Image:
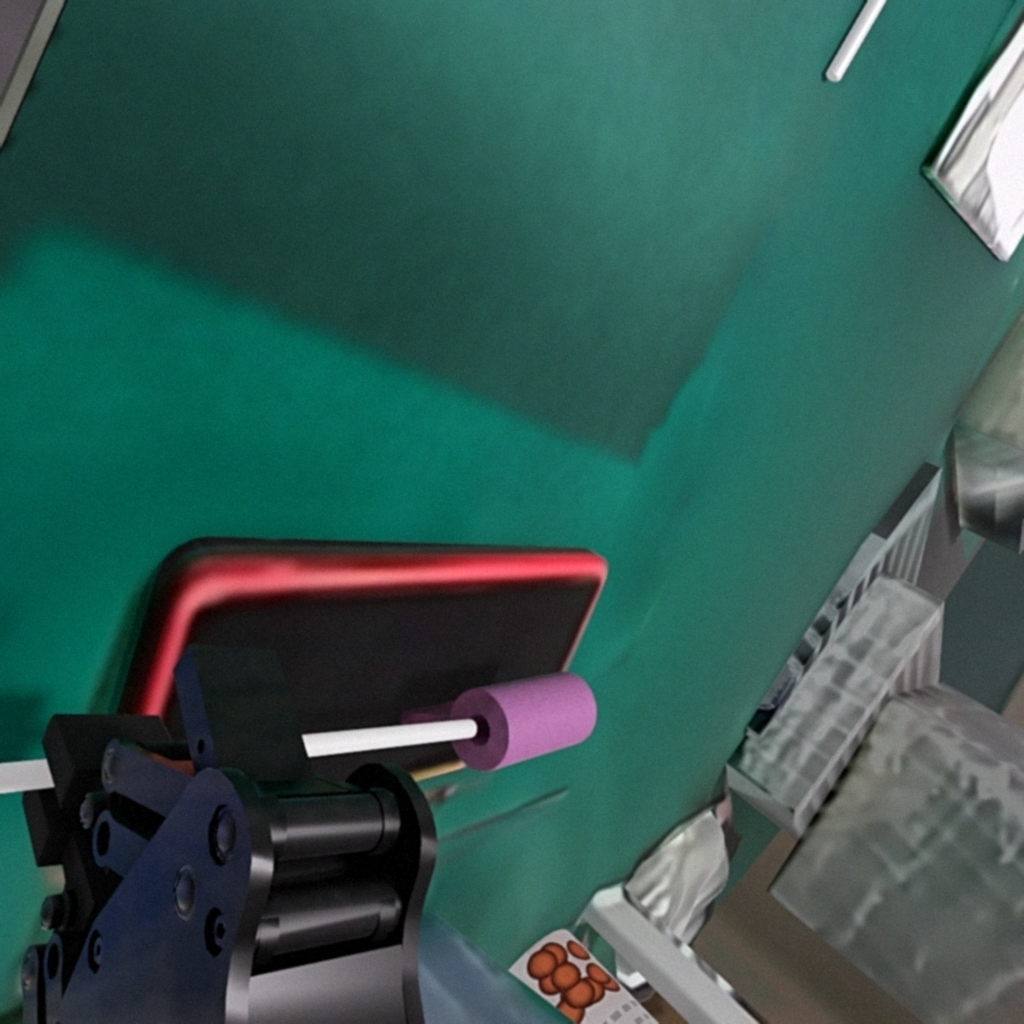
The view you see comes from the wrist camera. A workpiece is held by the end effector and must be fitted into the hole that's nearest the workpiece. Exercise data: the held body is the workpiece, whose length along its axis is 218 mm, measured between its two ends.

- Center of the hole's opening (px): [478, 730]
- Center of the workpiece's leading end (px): [471, 728]
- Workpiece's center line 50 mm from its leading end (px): [323, 743]
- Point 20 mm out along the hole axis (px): [426, 743]
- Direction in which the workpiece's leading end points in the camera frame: [0.63, 0.12, 0.77]
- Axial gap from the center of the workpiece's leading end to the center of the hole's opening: 2.2 mm
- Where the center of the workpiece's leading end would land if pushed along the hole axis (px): [476, 726]
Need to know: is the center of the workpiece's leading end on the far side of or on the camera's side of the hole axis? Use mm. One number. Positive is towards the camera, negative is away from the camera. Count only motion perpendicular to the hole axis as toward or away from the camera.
-0.2
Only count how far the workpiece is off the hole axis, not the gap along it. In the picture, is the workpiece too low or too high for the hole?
It's too high in the picture.
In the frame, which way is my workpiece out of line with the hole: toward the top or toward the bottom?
top
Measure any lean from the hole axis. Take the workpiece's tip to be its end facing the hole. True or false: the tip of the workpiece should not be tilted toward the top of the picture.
False
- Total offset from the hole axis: 1.0 mm
